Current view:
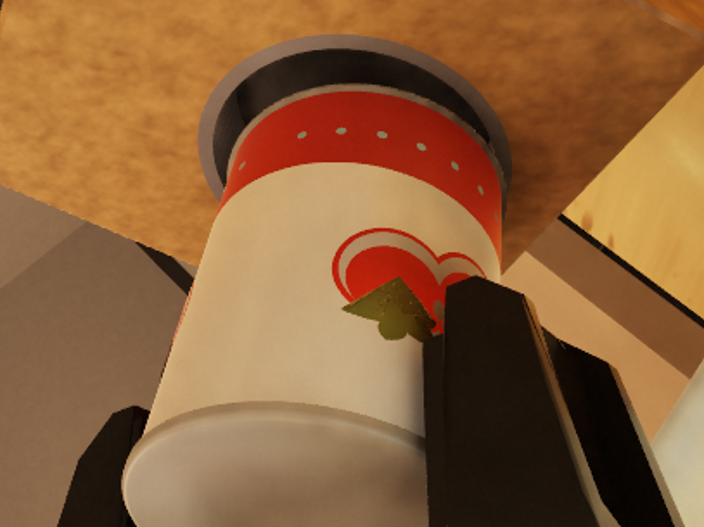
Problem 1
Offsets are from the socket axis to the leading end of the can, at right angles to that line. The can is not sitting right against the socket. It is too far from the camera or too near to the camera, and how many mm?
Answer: Too far from the camera, by 2 mm.

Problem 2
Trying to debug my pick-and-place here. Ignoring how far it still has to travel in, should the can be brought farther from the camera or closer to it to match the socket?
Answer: Closer

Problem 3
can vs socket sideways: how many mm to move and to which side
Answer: 3 mm, left

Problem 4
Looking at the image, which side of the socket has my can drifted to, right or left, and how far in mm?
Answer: Right, 3 mm
